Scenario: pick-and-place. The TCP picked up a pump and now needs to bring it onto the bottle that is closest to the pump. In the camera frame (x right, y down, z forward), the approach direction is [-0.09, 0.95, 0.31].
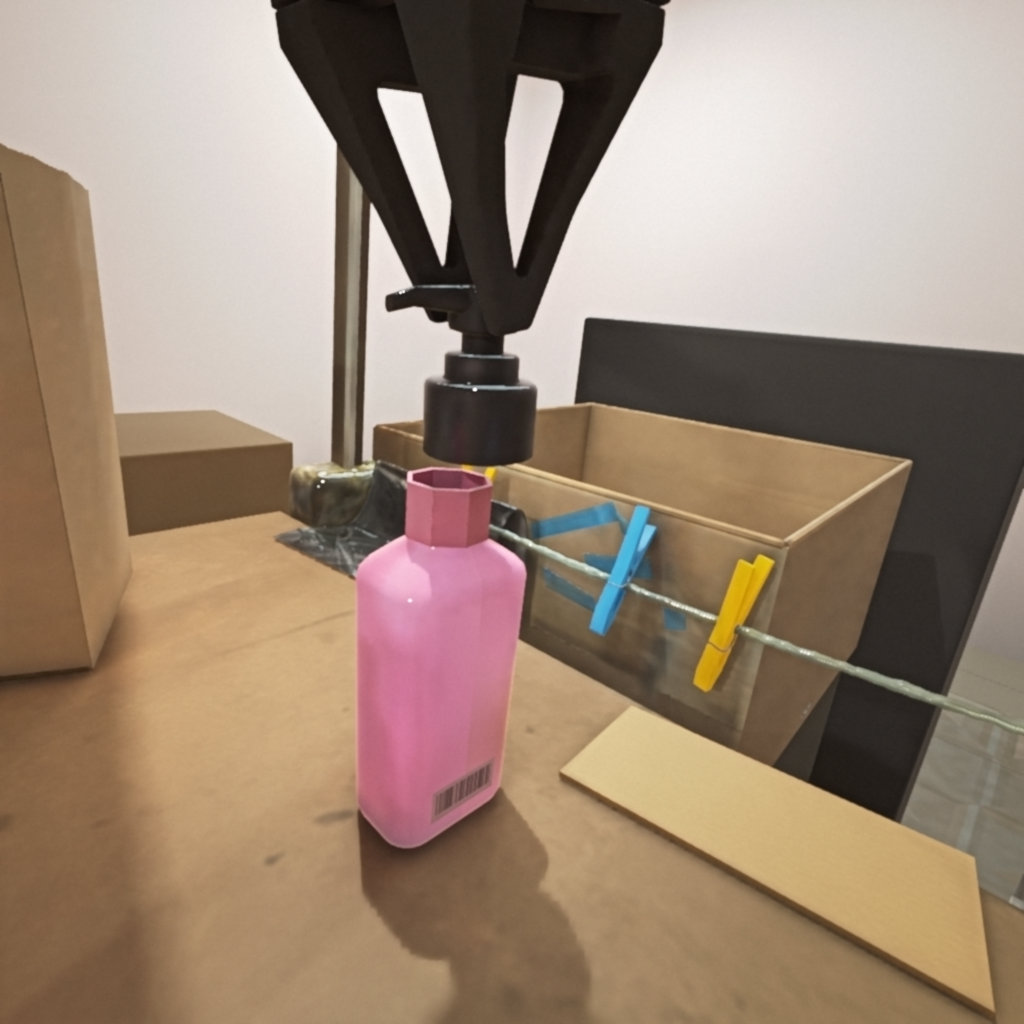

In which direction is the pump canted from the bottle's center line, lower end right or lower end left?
Right

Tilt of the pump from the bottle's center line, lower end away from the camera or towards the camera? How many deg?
Away, 3 degrees

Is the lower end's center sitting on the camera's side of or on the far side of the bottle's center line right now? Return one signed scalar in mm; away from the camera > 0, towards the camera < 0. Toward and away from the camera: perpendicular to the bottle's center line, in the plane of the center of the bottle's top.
-6

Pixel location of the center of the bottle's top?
[449, 478]

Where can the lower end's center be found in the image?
[478, 450]

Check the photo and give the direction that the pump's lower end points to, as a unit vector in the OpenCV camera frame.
[-0.06, 0.93, 0.37]

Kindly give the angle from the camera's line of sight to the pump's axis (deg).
74 degrees

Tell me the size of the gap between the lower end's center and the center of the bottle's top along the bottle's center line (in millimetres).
12 mm

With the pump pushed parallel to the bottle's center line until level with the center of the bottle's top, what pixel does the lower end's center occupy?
[475, 485]
